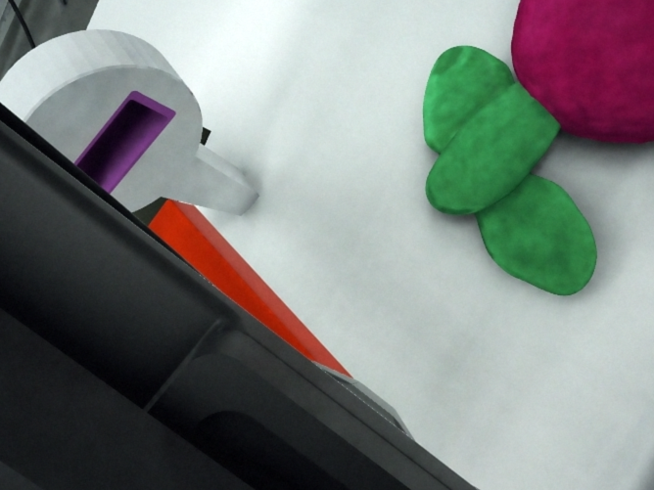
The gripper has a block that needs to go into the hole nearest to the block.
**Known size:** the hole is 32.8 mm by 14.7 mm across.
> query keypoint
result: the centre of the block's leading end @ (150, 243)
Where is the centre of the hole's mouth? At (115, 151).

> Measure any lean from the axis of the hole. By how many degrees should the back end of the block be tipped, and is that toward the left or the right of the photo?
7°, toward the left.

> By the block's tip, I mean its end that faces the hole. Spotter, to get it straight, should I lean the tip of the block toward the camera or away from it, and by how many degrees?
Away from the camera, 2°

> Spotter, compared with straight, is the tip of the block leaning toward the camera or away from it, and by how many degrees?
Toward the camera, 2°

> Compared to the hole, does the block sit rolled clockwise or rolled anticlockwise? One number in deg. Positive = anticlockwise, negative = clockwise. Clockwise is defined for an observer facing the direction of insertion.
1

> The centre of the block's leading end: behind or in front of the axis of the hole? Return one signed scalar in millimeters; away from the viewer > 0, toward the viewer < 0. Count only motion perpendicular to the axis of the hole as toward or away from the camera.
3.7

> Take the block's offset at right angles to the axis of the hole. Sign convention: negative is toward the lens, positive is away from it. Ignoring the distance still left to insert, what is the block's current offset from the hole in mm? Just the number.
3.7

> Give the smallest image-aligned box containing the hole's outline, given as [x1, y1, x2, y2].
[59, 98, 168, 199]

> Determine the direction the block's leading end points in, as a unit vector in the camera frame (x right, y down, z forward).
[-0.66, -0.66, 0.36]

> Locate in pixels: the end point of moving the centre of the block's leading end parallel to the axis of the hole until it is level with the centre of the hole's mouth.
(103, 168)
